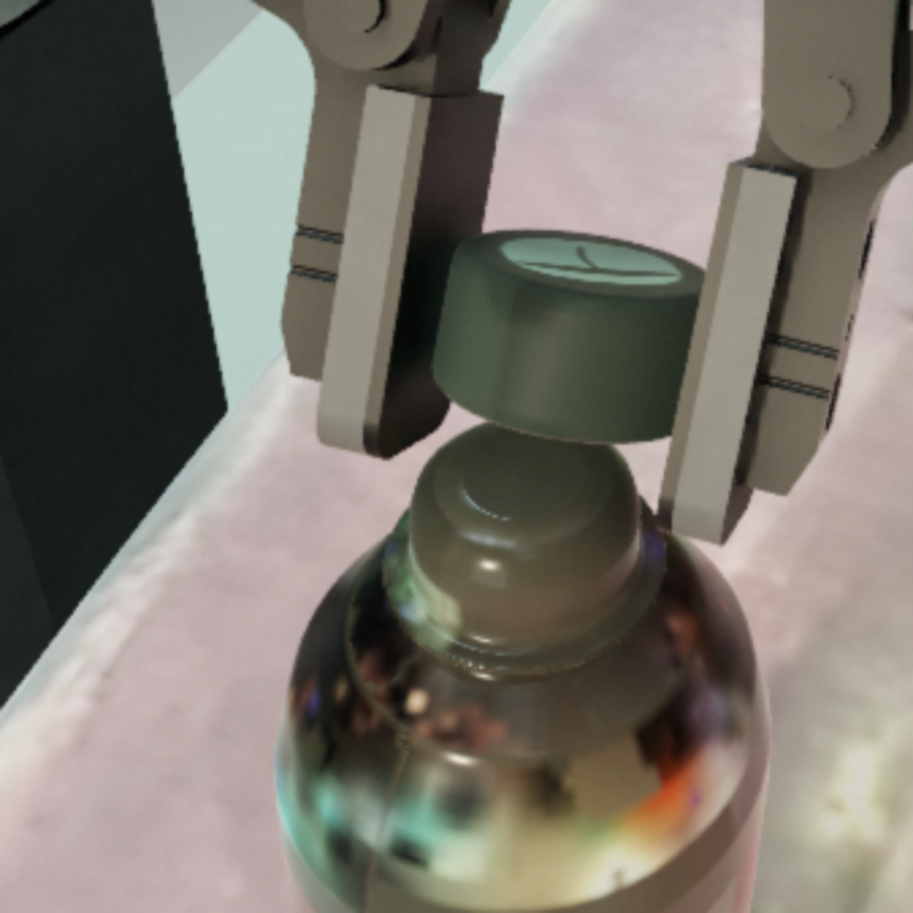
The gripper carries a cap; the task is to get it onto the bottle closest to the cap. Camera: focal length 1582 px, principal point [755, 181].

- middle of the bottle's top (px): [524, 472]
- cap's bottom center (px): [566, 398]
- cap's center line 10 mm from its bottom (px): [581, 308]
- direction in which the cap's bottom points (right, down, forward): [-0.18, 0.97, 0.17]
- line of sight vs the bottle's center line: 43 degrees
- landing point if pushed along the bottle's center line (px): [567, 484]

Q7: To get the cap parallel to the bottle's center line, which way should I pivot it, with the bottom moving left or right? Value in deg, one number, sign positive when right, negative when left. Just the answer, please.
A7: 10

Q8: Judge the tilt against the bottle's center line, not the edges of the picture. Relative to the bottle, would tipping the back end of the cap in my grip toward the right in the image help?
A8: No

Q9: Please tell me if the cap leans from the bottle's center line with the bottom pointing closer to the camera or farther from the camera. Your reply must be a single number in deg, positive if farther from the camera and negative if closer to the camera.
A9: -26

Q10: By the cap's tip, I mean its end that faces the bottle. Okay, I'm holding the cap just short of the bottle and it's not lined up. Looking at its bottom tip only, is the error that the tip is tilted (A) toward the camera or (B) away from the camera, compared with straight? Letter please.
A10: A

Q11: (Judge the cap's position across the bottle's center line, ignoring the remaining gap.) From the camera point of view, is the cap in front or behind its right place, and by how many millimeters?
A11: In front, 2.1 mm

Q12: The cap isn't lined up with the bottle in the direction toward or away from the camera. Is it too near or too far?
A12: Too near

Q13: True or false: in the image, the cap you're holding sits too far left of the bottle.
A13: False
